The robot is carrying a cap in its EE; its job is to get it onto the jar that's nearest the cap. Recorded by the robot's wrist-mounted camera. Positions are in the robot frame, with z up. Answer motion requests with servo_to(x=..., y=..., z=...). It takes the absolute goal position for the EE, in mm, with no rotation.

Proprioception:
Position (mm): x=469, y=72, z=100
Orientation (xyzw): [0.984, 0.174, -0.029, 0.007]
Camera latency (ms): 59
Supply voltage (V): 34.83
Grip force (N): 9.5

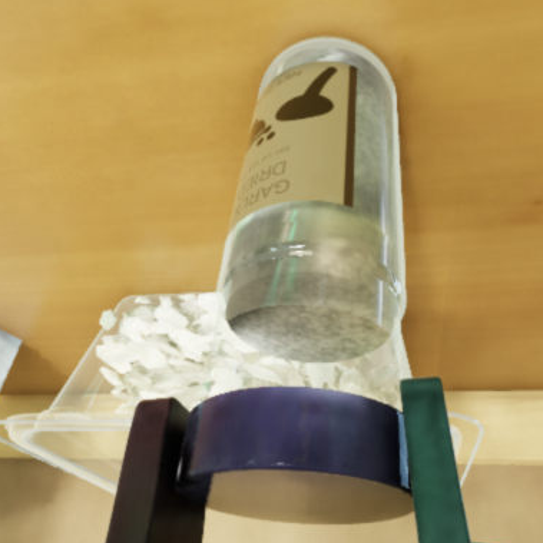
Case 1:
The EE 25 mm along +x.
servo_to(x=494, y=72, z=100)
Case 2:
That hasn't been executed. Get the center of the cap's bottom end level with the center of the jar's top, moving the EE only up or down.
servo_to(x=469, y=72, z=77)
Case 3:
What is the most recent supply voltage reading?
34.83 V
